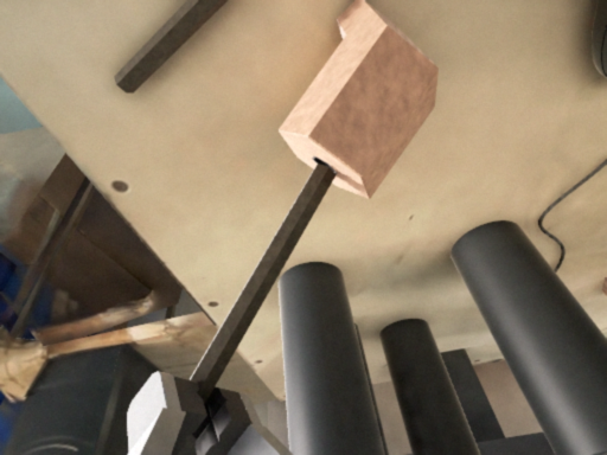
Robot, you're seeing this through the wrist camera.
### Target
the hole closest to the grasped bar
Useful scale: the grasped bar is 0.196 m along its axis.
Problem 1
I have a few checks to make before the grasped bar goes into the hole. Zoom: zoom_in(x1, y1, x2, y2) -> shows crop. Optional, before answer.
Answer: zoom_in(240, 120, 360, 240)
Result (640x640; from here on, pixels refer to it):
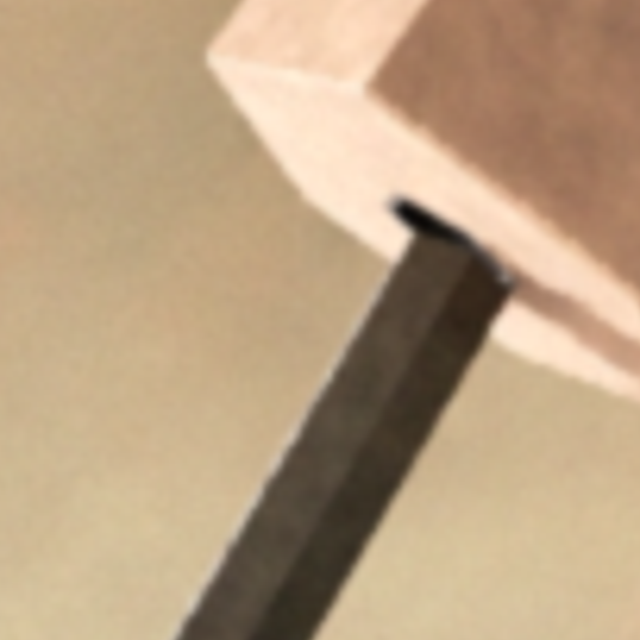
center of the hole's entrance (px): (450, 244)
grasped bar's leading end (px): (456, 270)
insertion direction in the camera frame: [0.58, -0.82, 0.03]
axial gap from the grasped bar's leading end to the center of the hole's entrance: 1.9 mm
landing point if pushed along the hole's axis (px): (470, 250)
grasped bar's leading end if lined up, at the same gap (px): (436, 264)

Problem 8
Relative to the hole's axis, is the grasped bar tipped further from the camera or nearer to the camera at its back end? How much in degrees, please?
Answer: nearer, 9°

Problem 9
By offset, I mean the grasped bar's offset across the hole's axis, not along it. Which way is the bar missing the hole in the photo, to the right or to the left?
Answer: It's missing it to the right.

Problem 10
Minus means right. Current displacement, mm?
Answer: -1.5 mm

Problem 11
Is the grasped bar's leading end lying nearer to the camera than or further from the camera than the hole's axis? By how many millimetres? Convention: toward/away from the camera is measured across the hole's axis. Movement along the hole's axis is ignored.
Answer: Can't tell exactly from this view: somewhere between 8.0 mm nearer and 2.0 mm further. I'd look again from closer, or from another side.

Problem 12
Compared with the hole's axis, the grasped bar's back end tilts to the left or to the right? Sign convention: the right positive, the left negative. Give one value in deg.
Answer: 5

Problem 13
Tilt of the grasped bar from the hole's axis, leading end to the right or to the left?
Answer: left
